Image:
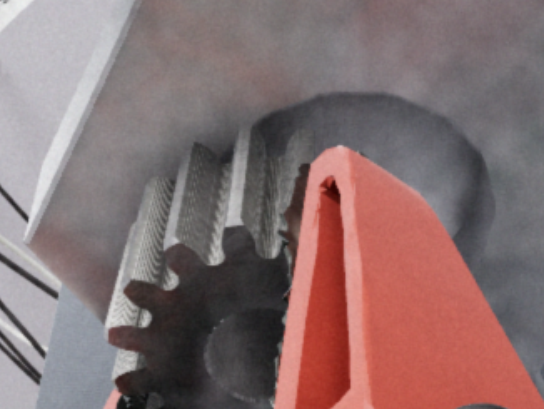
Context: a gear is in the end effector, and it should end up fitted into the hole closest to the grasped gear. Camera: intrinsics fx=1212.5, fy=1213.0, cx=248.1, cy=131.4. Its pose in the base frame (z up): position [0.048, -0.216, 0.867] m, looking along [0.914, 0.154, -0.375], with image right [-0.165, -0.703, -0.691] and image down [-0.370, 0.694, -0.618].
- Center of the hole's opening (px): [348, 219]
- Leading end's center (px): [272, 247]
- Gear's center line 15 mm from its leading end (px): [267, 308]
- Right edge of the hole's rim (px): [495, 204]
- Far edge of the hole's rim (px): [357, 333]
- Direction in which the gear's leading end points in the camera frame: [0.06, -0.47, 0.88]
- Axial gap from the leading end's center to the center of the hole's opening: 4.1 mm
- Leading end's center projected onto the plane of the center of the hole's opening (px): [271, 231]
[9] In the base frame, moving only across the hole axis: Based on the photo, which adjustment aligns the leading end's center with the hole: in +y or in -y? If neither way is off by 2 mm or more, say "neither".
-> -y
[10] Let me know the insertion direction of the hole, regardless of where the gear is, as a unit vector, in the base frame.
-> [0.98, -0.21, 0.00]
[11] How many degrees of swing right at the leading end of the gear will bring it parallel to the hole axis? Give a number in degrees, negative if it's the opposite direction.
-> -4
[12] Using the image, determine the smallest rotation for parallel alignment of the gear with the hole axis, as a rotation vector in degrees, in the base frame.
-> [-1, -4, 2]
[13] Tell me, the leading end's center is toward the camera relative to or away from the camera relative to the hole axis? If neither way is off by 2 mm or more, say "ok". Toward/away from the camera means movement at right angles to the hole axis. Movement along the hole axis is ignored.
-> ok
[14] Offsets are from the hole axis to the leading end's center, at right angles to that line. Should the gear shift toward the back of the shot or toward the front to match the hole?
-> Toward the front
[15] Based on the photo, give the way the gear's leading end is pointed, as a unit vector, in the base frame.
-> [0.97, -0.23, -0.08]
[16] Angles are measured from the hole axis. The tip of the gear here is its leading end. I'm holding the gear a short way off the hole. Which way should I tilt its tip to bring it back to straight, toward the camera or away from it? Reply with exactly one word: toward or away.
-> toward
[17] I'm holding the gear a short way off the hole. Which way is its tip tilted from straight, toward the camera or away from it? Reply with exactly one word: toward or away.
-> away
